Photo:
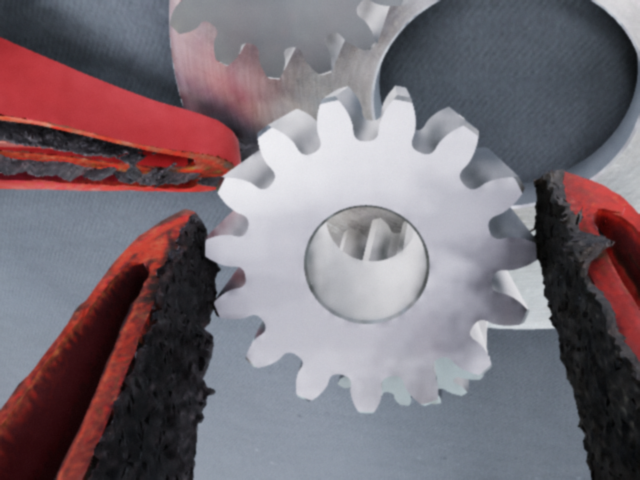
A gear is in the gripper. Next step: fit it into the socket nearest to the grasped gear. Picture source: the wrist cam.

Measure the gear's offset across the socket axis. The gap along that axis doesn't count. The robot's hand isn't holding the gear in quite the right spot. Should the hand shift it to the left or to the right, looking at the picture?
It should shift it to the right.

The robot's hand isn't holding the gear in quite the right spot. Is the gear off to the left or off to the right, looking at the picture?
It's off to the left.

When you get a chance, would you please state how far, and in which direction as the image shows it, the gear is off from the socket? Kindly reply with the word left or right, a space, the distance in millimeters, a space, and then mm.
left 19.8 mm

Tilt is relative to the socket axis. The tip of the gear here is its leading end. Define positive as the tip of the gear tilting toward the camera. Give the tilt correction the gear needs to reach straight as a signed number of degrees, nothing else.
29

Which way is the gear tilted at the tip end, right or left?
Left

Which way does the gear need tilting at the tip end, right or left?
Right
